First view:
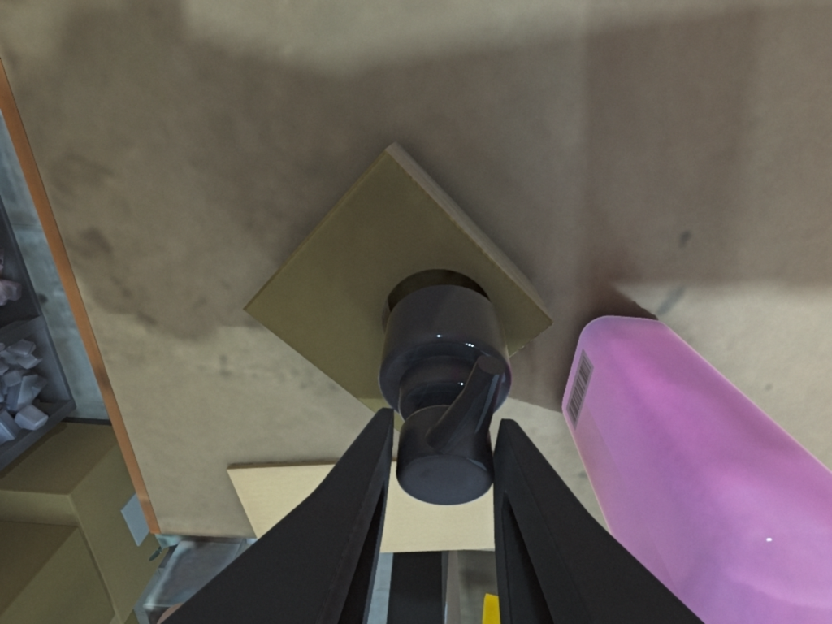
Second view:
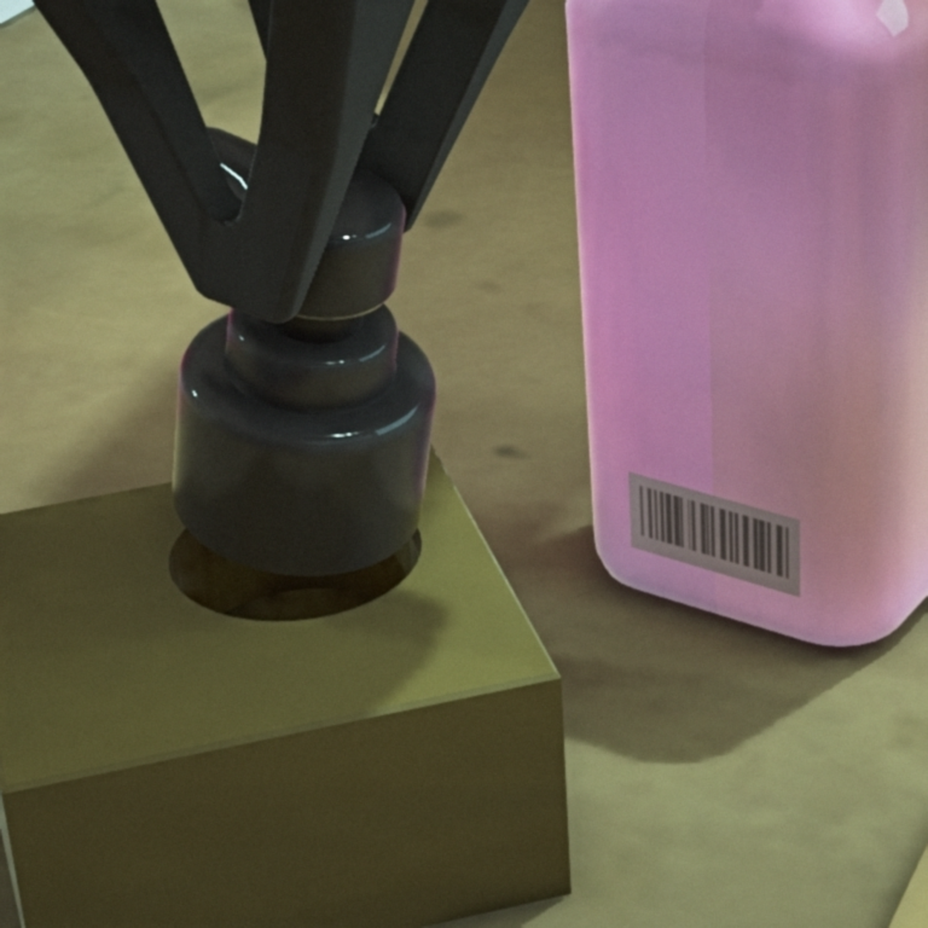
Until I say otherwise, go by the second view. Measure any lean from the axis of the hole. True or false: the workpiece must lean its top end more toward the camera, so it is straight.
False

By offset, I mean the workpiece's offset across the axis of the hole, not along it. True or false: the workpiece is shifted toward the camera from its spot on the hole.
False

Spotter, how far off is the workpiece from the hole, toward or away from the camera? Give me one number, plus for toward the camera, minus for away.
-1.6 mm

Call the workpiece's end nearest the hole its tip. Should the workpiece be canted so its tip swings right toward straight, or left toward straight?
Right

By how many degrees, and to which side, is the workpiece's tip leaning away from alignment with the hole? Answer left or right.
9 degrees, left

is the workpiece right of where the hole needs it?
yes
